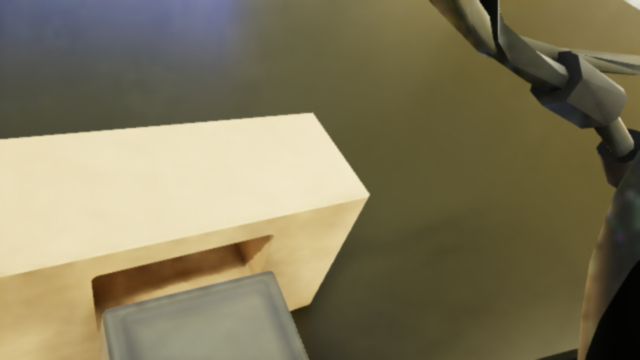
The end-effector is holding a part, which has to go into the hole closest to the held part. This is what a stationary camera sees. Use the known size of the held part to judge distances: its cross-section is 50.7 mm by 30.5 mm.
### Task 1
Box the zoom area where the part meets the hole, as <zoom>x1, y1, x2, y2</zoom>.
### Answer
<zoom>0, 20, 340, 360</zoom>
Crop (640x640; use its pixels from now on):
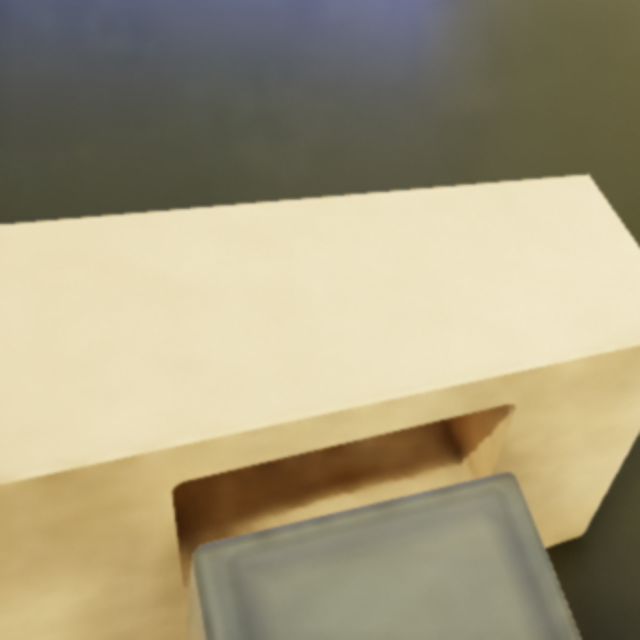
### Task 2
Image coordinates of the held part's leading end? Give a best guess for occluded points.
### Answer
(354, 540)
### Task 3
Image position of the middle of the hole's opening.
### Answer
(354, 494)
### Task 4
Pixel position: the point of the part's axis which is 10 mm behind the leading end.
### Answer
(370, 597)
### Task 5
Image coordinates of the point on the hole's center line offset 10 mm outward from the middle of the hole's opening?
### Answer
(372, 547)
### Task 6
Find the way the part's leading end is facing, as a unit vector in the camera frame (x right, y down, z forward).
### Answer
[-0.40, -0.79, 0.47]
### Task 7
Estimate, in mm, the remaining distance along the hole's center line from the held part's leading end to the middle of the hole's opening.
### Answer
5 mm
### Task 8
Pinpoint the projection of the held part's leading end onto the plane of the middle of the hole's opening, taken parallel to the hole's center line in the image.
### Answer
(346, 516)
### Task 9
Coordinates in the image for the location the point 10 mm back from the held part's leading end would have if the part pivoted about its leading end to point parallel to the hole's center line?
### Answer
(372, 594)
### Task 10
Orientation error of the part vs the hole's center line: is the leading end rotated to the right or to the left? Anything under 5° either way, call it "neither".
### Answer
neither
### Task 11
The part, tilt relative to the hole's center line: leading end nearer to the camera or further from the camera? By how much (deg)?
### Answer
nearer, 6°
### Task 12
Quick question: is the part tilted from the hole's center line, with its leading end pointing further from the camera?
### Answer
no
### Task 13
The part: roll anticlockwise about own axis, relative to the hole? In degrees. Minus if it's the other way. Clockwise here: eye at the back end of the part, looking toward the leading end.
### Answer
-3
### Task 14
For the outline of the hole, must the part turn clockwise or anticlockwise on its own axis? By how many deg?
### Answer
anticlockwise, 3°
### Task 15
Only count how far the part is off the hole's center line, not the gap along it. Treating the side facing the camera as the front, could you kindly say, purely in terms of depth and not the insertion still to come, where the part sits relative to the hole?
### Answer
Behind it
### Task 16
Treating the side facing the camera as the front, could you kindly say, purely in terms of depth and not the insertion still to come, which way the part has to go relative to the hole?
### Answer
Toward the front
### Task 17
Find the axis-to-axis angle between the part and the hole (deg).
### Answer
6°
